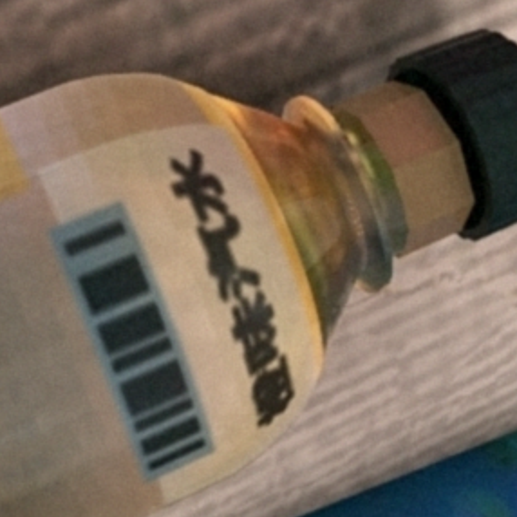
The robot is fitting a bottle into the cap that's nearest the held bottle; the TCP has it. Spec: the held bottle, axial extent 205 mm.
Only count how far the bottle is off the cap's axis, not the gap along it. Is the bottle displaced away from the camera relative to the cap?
Yes

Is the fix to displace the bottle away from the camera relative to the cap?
No

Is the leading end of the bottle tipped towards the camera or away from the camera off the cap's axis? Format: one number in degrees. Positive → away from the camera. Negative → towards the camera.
+1

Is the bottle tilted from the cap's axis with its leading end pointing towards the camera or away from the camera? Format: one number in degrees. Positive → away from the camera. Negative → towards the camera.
+1

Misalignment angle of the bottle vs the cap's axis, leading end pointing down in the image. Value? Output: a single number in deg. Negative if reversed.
-1

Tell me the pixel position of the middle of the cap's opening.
(435, 148)

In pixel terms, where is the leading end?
(426, 154)

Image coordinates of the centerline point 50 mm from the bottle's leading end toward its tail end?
(142, 276)

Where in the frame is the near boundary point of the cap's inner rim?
(469, 134)

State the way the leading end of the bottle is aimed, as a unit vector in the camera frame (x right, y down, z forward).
[0.91, -0.36, 0.21]

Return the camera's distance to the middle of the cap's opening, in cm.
16.8 cm

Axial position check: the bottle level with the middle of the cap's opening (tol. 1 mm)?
Yes

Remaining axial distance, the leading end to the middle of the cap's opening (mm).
1 mm

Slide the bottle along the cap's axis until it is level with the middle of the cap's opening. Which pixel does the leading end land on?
(431, 153)

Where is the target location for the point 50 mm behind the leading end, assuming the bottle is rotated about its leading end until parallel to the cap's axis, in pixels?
(139, 270)

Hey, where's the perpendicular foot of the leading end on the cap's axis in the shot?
(430, 150)

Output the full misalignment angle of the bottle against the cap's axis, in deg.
2 degrees
